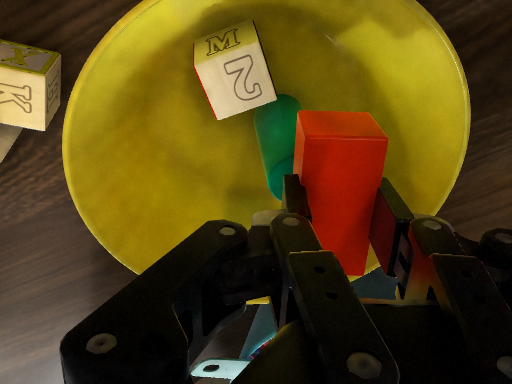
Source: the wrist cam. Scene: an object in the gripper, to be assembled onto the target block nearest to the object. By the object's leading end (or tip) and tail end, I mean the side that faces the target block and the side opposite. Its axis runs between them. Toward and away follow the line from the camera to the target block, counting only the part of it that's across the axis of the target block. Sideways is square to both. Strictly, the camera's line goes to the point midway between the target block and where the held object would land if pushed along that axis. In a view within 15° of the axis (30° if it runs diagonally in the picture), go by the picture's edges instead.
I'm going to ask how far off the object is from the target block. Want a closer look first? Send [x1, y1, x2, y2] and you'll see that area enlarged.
[240, 50, 460, 270]
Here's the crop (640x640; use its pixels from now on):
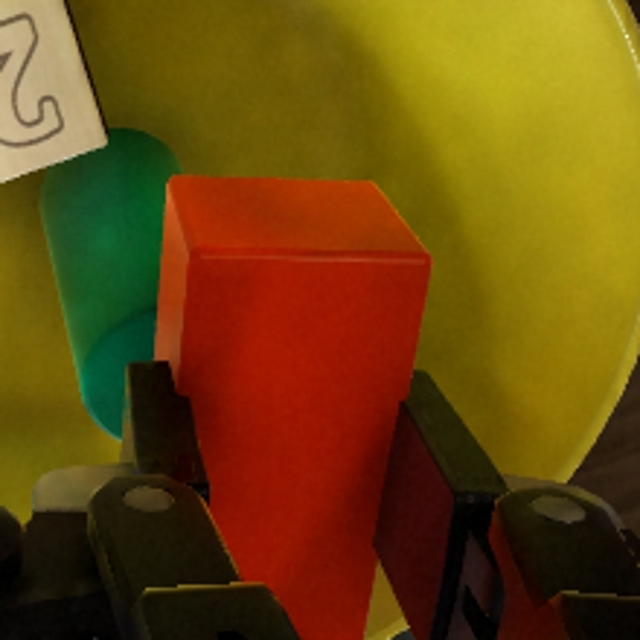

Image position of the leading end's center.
(248, 371)

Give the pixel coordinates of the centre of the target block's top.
(171, 380)

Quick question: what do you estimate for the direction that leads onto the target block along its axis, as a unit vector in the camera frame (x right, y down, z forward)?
[-0.11, -0.61, 0.79]

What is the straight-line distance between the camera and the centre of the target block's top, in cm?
19.6 cm

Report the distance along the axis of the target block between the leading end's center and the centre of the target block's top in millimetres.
8.2 mm

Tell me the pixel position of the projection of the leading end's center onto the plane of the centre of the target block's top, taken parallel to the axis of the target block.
(236, 340)

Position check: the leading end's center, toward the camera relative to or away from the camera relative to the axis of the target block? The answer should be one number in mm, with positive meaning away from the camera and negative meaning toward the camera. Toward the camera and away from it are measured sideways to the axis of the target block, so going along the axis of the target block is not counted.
-3.0

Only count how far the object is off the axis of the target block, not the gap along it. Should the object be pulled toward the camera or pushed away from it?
pushed

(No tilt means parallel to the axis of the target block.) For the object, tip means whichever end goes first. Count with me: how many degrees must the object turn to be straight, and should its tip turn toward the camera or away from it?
12 degrees, toward the camera.

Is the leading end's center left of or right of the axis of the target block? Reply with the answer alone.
Right

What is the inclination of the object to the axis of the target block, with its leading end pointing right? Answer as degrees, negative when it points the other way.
2

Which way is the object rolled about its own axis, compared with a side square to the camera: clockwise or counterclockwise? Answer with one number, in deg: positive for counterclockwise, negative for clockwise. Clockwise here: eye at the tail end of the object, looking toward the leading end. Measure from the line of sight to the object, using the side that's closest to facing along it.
-22
